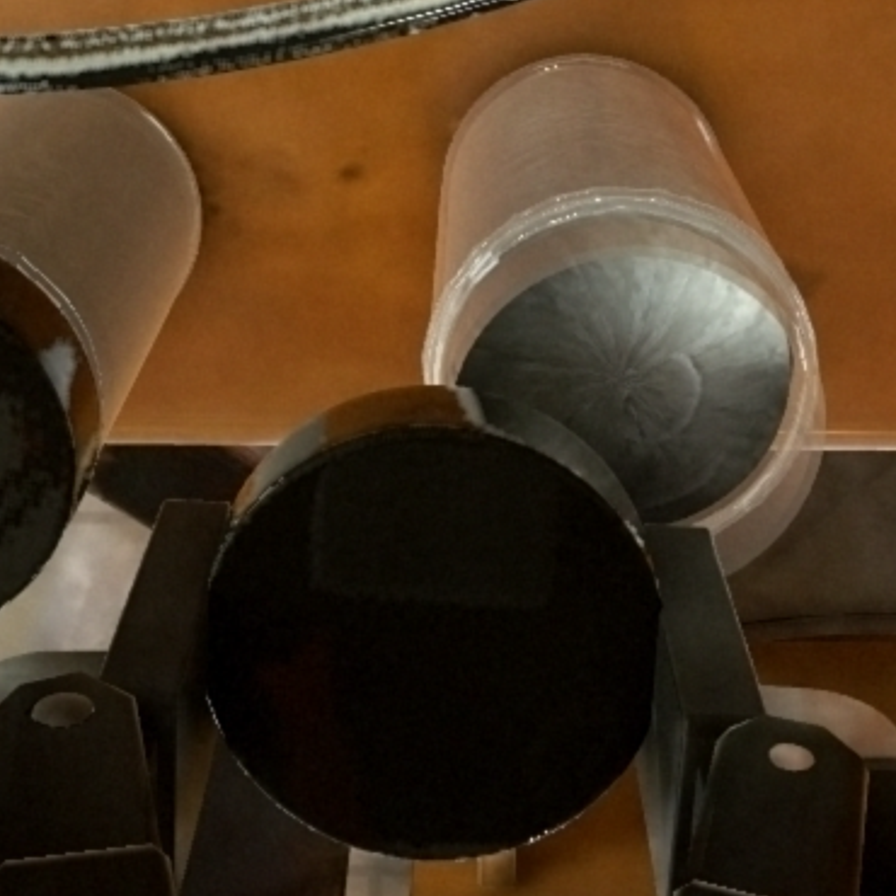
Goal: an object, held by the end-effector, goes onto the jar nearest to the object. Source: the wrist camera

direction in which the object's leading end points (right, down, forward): [0.04, -0.19, 0.98]
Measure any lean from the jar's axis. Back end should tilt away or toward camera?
away
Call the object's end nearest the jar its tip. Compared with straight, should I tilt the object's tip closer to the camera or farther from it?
Closer to the camera.
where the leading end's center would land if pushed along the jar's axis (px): (435, 545)
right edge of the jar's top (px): (827, 417)
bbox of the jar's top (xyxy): [437, 244, 826, 600]
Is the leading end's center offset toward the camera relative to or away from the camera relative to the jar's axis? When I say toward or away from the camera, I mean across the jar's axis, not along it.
away
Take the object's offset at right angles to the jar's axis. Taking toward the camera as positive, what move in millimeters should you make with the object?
12.3 mm
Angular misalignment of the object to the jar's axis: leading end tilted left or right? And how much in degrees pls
1 deg left
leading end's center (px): (433, 593)
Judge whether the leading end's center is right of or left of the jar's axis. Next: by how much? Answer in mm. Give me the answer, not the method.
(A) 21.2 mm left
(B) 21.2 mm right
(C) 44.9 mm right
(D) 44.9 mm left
A
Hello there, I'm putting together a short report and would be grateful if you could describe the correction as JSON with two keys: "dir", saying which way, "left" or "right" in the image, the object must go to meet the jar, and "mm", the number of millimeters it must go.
{"dir": "right", "mm": 21.2}
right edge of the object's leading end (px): (653, 580)
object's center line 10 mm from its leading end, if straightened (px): (430, 648)
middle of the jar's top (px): (631, 428)
